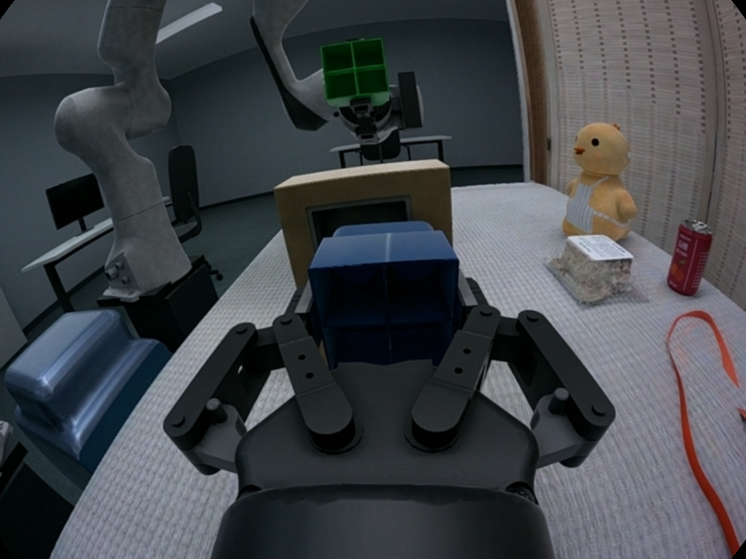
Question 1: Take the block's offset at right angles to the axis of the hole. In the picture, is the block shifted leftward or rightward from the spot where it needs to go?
It's shifted rightward.
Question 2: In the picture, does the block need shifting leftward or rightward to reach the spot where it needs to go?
It needs shifting leftward.
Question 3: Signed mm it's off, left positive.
-15.0 mm
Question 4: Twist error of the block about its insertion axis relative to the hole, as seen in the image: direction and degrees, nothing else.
clockwise 2°
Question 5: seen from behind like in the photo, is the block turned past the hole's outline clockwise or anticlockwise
clockwise
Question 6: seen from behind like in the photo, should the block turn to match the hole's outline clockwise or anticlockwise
anticlockwise
